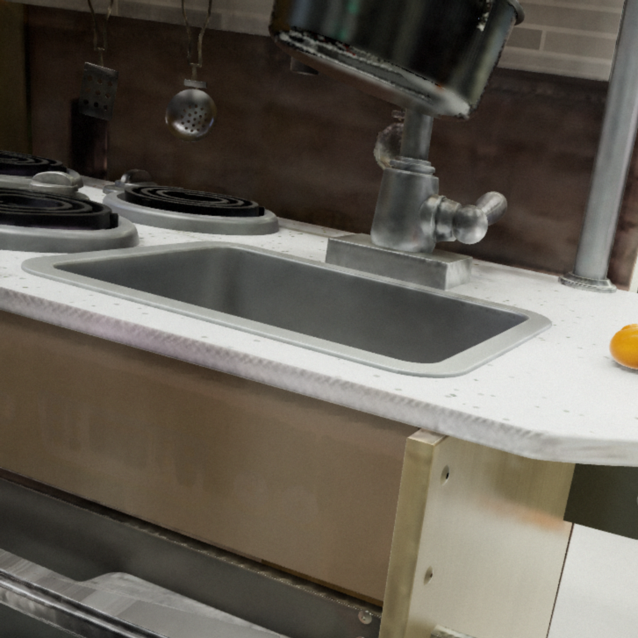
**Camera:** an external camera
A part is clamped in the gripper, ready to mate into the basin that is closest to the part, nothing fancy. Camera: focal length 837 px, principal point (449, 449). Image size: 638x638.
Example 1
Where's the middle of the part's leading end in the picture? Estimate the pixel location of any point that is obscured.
(370, 87)

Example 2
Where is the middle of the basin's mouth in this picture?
(305, 291)

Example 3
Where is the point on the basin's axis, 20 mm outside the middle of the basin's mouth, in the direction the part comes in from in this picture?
(308, 256)

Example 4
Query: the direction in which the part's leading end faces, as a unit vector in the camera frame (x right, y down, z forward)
[-0.35, 0.90, 0.26]

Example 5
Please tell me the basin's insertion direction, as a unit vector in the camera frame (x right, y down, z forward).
[-0.15, 0.92, 0.36]

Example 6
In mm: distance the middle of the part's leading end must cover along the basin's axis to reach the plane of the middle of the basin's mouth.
111.5 mm

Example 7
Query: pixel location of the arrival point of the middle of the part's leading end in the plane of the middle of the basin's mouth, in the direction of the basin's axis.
(348, 290)

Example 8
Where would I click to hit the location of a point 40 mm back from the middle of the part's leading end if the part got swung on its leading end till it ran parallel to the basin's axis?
(378, 5)

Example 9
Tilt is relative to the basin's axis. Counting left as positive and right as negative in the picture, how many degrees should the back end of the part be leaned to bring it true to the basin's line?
12.6°

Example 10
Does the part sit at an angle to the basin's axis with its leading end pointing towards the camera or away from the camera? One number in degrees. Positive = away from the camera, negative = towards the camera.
-3.5

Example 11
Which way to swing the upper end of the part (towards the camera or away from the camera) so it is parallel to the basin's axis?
Towards

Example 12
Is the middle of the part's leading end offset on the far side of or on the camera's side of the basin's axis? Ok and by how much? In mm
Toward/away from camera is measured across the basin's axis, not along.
Unclear from this view: probably between 13.0 mm to the far side and 25.0 mm to the far side. A closer look or another angle would help.

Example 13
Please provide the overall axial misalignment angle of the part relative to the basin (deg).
13.1°
